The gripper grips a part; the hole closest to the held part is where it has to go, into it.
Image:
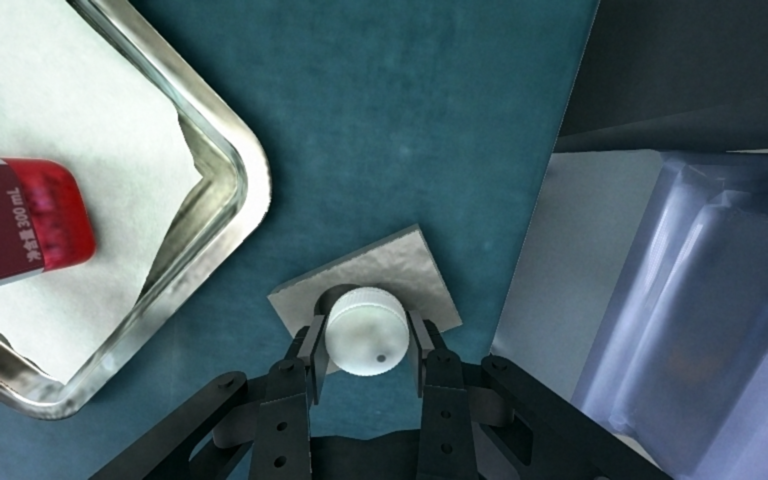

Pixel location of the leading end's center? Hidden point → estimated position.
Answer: (367, 320)

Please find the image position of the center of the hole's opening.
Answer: (350, 317)

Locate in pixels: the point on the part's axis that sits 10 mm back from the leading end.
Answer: (367, 332)

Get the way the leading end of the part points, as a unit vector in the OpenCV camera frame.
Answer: [-0.05, -0.28, 0.96]

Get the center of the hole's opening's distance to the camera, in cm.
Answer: 15.5 cm

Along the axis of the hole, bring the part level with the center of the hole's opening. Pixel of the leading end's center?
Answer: (368, 315)

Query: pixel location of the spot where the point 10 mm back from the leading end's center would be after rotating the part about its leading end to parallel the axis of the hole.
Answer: (365, 332)

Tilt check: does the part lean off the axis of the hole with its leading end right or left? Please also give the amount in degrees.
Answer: 6° left

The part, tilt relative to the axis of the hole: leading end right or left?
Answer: left

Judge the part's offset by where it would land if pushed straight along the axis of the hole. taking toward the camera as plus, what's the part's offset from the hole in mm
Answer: +4 mm

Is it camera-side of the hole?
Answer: Yes.
